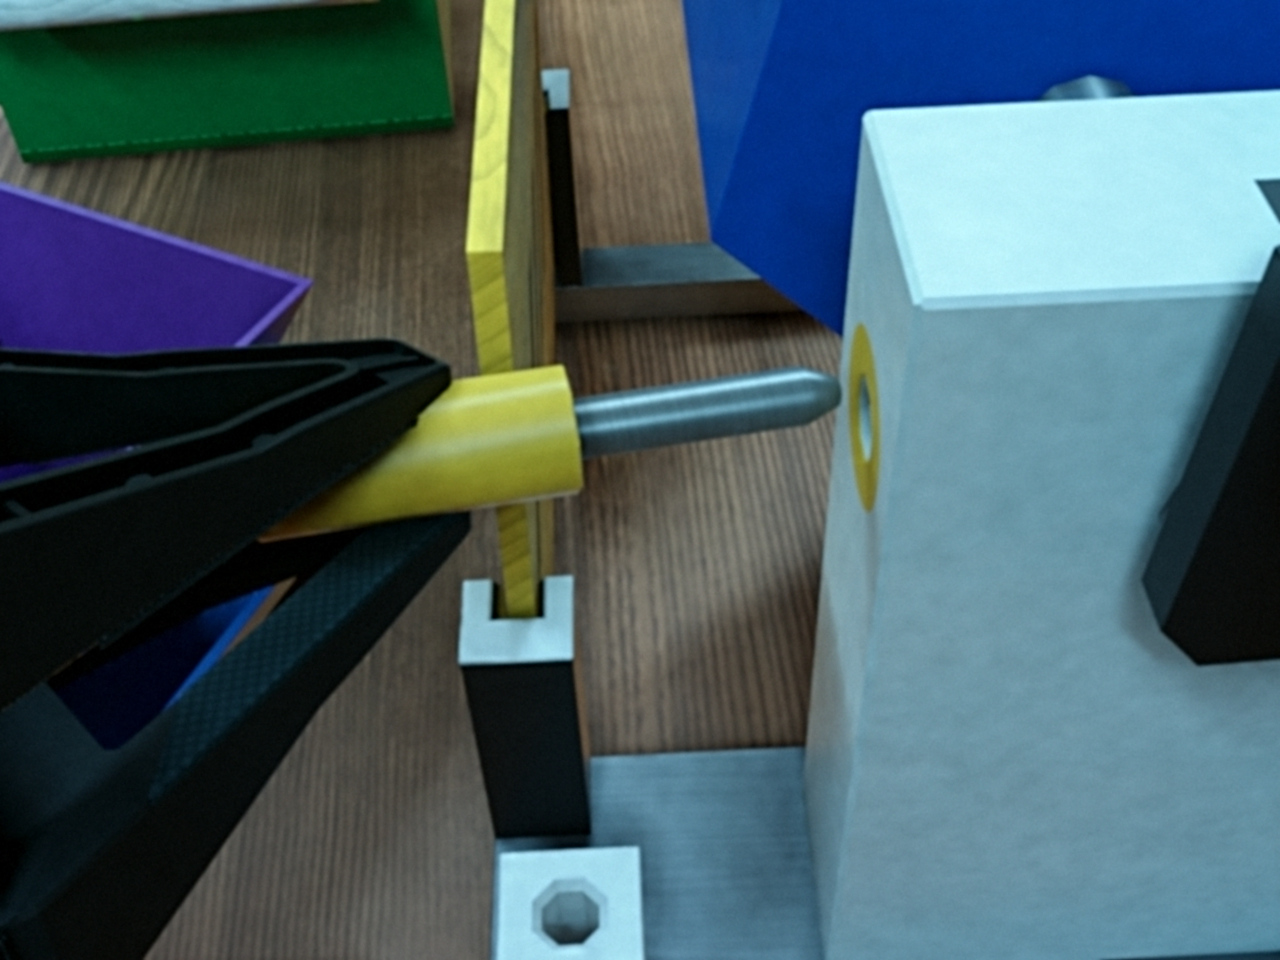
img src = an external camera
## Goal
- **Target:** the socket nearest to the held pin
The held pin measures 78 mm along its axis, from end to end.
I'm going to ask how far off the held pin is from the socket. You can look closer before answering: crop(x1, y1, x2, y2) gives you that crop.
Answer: crop(600, 190, 950, 540)
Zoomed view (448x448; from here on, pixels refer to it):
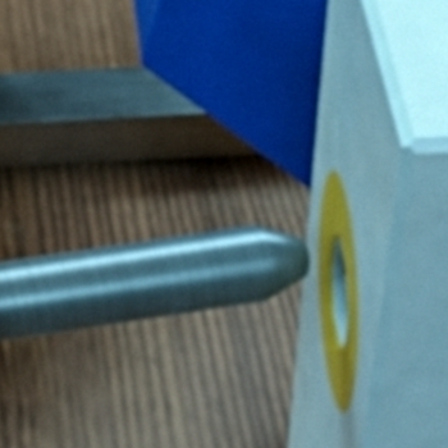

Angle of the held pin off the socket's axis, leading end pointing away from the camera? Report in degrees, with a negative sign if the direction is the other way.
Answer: +7.4

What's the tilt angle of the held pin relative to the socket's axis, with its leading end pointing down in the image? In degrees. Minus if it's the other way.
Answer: -5.3

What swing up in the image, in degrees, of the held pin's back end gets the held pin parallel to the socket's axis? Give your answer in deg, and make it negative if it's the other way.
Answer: +5.3
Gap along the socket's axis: 4 mm
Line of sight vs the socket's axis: 80.7 degrees
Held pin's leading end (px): [305, 257]
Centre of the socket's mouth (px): [337, 291]
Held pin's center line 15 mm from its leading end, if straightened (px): [162, 264]
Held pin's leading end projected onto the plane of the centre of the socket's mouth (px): [341, 255]

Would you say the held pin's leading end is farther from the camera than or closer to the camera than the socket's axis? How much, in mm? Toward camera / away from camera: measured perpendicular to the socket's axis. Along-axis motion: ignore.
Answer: 4 mm closer

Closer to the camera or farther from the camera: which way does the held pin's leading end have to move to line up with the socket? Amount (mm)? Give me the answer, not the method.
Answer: 4 mm farther
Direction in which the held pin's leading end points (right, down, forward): [0.98, -0.15, 0.13]

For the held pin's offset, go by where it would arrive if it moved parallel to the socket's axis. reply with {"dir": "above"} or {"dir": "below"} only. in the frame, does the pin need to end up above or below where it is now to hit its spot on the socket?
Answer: {"dir": "below"}
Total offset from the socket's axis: 5 mm
